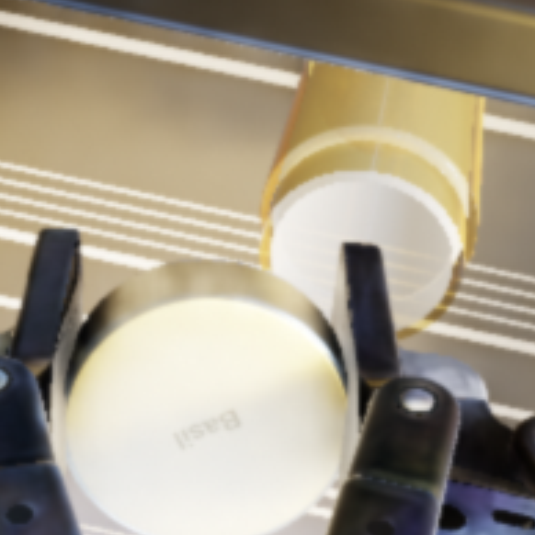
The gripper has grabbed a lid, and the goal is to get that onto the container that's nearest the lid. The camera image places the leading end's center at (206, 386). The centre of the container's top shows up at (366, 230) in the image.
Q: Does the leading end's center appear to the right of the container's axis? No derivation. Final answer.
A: No
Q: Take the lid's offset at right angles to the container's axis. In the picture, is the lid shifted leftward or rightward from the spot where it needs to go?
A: It's shifted leftward.
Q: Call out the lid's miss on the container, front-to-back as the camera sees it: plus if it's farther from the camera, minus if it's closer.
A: -2.4 mm
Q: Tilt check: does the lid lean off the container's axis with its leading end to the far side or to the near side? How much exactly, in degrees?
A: Far side, 12°
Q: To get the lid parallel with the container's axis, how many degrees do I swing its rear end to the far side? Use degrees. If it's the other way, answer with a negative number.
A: 12
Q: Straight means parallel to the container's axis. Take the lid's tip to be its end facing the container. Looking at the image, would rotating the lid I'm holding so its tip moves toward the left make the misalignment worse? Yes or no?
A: Yes
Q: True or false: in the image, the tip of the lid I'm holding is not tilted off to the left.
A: False
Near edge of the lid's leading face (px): (229, 258)
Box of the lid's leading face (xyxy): [65, 256, 346, 503]
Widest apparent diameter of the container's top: 214 px
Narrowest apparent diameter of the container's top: 181 px
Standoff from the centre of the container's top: 6.07 cm
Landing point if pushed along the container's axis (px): (266, 195)
